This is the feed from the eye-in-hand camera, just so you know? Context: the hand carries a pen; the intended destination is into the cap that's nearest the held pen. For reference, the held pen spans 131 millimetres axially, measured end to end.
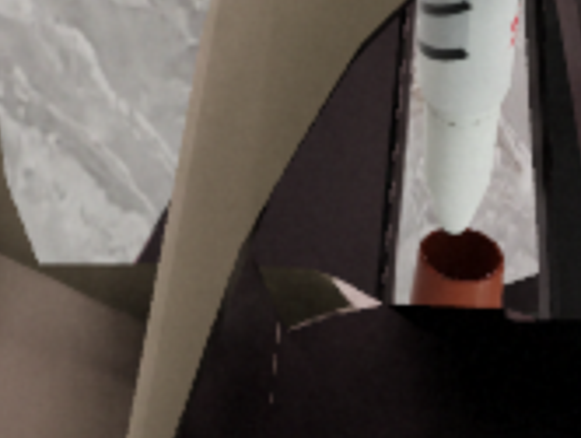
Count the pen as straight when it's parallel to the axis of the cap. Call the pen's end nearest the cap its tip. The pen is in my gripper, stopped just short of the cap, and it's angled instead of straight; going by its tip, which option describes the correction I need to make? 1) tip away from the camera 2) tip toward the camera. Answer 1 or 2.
2
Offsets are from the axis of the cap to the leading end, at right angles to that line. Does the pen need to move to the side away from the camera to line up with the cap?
Yes
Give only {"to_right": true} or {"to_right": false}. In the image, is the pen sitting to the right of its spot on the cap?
{"to_right": false}
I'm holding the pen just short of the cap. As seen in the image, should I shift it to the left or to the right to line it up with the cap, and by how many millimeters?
To the right, 1.4 mm
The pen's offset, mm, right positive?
-1.4 mm
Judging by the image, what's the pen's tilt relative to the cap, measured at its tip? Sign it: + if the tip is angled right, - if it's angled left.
2°
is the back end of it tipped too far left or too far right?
left
